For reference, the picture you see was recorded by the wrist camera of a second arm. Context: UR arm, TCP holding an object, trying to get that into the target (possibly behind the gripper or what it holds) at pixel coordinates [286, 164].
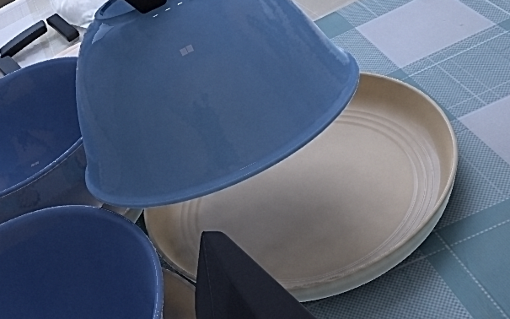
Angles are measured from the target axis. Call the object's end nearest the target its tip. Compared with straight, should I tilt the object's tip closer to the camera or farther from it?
Farther from the camera.
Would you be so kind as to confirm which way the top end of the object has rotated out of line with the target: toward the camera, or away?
Away
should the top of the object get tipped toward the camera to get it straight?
yes
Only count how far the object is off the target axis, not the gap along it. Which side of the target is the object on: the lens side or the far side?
the lens side
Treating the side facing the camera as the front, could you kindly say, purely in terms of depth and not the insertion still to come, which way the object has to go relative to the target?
Toward the back
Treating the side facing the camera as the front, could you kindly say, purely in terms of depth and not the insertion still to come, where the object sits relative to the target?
In front of it
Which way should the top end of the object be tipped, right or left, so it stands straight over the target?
It should be tipped right.
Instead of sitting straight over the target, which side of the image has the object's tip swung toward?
Right
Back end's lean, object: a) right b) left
b
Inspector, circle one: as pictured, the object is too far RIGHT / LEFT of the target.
Left
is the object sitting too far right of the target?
no
